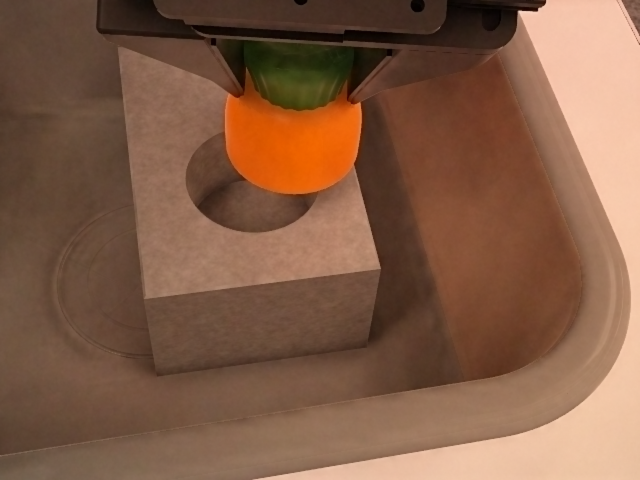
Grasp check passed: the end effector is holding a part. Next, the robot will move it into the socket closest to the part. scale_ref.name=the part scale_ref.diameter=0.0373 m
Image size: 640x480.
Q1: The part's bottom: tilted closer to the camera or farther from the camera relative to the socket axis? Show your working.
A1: If it were straight, the part would be seen about 40° from end-on
It's seen about 45° from end-on
Its top leans 45 - 40 = 5° farther from the camera, so its bottom points closer to the camera
So: closer
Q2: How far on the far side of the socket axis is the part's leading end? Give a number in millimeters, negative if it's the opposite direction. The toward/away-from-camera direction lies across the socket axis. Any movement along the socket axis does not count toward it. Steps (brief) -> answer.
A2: Bottom at (292, 146), socket at (253, 177)
Gap along the axis ≈ 8.4 mm
Pushed straight in, it lands at (291, 165)
Its miss has a component of 12.8 px farther from the camera
Scale that way ≈ 2.74 px/mm
Offset = 12.8 / 2.74 = 4.7 mm
So: 4.7
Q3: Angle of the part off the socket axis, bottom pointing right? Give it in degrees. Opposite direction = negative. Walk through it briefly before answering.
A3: Bottom at (292, 146)
30 mm back along its center line: (295, 63)
If it were straight, that would be at (295, 71)
The difference has a component of 0.1 px right
At about 3.89 px/mm, that's 0.1 / 3.89 = 0.0 mm
Its top leans asin(0.0 / 30) = 0° that way
So: 0
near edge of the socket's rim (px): (251, 232)
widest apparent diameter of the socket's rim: 134 px
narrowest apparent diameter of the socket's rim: 106 px
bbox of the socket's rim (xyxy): [185, 126, 320, 232]
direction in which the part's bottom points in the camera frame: [-0.05, 0.64, 0.76]
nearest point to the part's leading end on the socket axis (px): (253, 158)
